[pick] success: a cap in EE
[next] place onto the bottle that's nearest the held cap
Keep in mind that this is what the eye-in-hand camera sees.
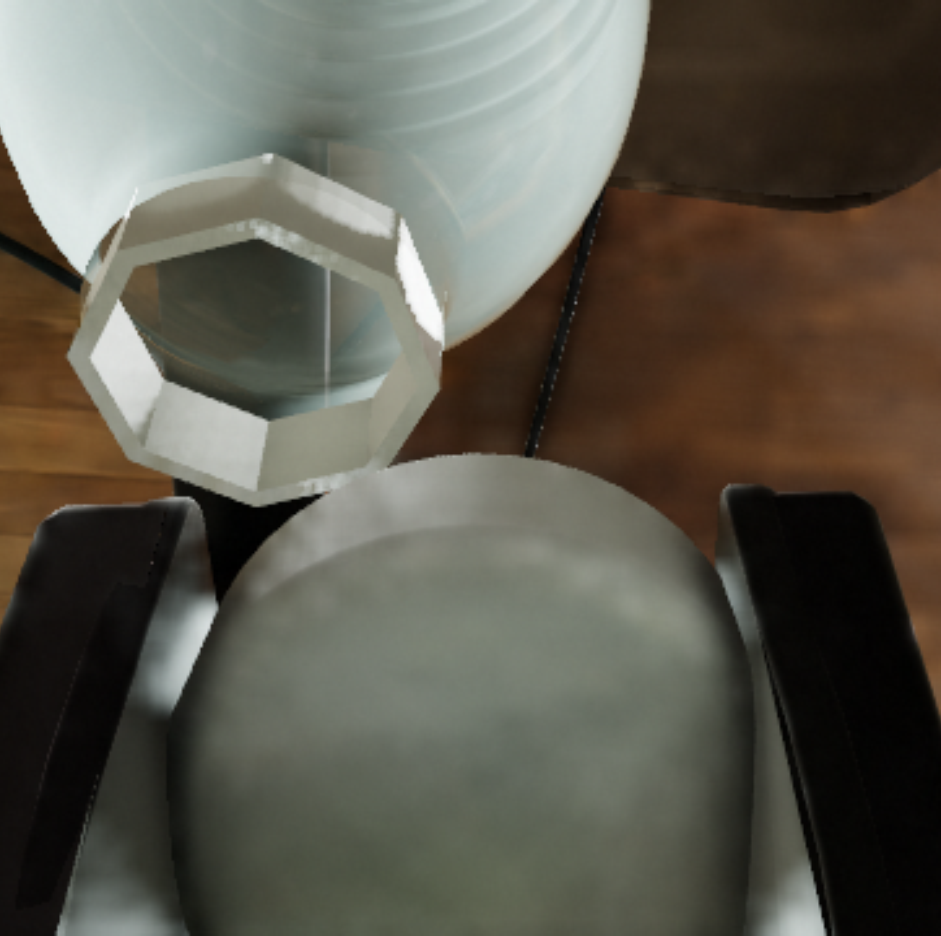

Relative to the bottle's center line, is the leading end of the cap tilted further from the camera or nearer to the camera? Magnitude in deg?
further, 22 degrees
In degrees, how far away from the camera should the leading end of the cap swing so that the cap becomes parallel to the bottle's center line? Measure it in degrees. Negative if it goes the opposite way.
-22
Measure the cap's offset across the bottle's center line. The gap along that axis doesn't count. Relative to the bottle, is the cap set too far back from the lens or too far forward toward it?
Too far forward toward the lens, 3.4 mm.
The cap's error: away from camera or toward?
Toward the camera.
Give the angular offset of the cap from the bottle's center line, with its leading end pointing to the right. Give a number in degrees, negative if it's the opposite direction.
4
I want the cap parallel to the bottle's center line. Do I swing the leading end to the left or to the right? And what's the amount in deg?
left, 4 degrees
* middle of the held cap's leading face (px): [482, 714]
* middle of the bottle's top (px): [257, 373]
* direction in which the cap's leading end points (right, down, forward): [-0.09, -0.32, 0.94]
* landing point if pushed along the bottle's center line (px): [482, 356]
